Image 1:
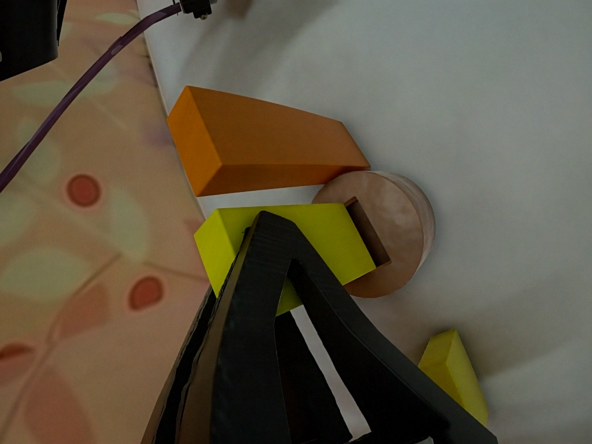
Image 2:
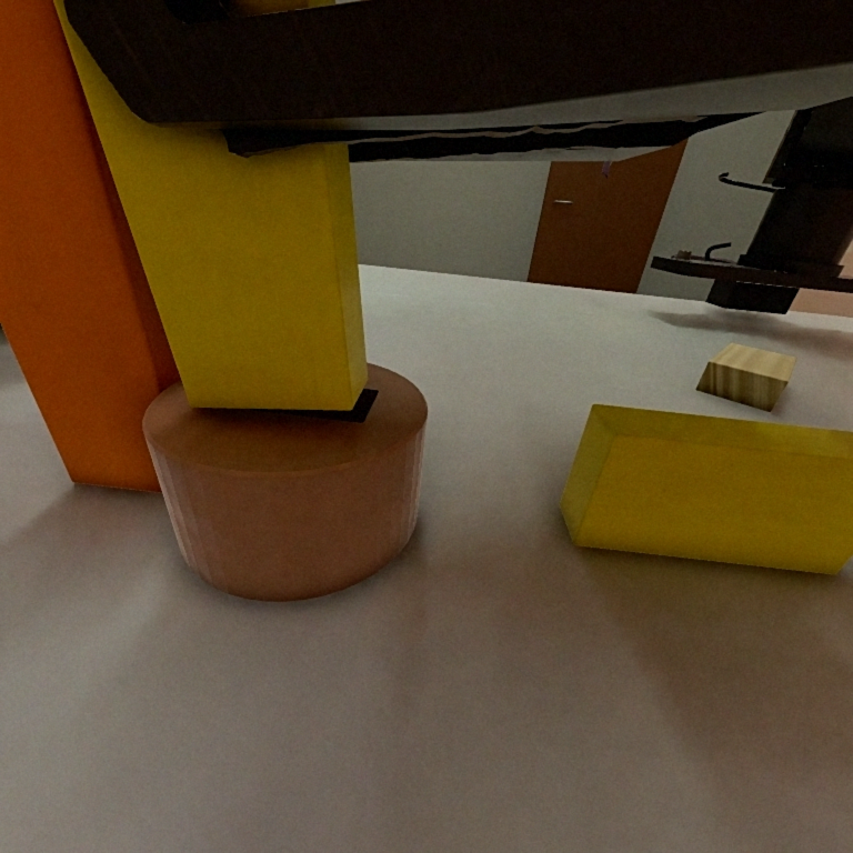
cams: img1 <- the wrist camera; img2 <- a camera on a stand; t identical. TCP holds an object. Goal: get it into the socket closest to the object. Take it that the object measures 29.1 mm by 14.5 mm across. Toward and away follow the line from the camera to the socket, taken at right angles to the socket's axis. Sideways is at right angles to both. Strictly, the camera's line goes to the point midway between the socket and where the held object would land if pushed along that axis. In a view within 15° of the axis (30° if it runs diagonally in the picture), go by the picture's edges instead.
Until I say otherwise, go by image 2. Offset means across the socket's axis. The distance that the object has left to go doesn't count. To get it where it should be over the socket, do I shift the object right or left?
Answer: right
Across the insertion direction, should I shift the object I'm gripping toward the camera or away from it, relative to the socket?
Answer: I should shift it away from the camera.
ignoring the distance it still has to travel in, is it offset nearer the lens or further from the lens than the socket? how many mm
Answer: nearer the lens, 3.9 mm
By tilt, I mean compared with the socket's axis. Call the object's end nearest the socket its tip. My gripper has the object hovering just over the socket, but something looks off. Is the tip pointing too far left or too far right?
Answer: Too far right.
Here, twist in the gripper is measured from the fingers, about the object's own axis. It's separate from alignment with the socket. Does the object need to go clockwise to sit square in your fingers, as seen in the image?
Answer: No
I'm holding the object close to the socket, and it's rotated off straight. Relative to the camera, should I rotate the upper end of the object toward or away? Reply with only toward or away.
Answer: toward
